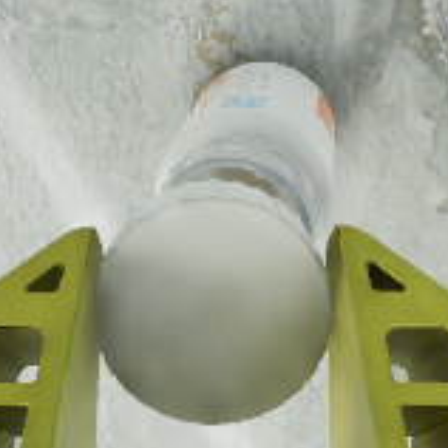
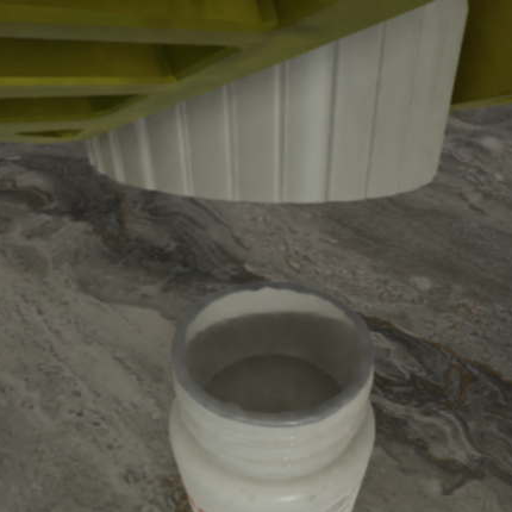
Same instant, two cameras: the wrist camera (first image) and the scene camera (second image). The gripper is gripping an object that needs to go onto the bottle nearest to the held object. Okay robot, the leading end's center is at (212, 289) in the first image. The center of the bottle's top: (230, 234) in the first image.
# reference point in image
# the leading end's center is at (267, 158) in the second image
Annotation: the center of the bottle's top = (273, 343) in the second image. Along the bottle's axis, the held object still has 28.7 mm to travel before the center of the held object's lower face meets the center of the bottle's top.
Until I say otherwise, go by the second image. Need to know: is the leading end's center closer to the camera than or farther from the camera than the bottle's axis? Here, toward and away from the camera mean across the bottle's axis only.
farther
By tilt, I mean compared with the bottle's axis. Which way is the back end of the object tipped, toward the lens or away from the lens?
Away from the lens
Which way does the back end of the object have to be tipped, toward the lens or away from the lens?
Toward the lens
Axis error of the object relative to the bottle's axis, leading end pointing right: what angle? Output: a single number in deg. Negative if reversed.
0
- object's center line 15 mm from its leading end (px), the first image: (212, 316)
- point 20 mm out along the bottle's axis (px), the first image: (217, 276)
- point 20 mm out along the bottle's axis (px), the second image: (274, 233)
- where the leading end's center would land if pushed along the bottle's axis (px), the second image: (268, 336)
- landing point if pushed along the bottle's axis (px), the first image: (232, 227)
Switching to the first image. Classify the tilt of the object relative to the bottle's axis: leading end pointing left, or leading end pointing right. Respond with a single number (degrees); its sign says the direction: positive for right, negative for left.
-5
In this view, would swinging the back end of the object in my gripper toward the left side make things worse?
No
